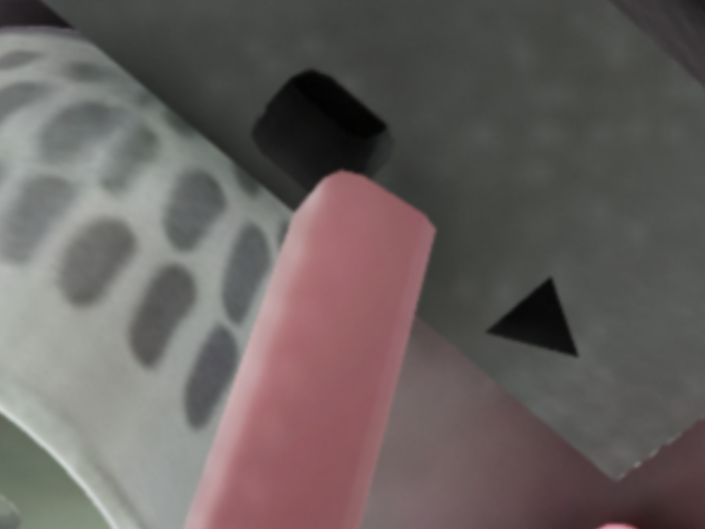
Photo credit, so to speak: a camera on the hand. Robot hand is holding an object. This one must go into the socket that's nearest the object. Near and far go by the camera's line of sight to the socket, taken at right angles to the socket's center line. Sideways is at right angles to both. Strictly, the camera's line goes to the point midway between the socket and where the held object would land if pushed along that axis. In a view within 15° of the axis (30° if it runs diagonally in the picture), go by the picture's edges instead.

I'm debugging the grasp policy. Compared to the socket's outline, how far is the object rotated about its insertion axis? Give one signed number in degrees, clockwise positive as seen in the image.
-5°
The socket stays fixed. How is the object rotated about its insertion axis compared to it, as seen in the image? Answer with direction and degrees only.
counterclockwise 5 degrees
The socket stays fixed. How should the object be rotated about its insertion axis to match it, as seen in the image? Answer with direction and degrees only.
clockwise 5 degrees
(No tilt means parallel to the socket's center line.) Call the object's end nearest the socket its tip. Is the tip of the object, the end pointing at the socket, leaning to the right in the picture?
No
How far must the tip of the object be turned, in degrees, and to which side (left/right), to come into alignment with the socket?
5 degrees, right
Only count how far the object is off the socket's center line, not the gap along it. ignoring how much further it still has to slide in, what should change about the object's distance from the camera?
make it farther
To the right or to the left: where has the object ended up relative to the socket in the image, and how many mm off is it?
To the right, 10 mm
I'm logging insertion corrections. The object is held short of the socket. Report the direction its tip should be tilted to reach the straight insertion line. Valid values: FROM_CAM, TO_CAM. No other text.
FROM_CAM
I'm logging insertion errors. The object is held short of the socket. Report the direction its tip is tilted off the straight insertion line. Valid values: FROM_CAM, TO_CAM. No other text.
TO_CAM
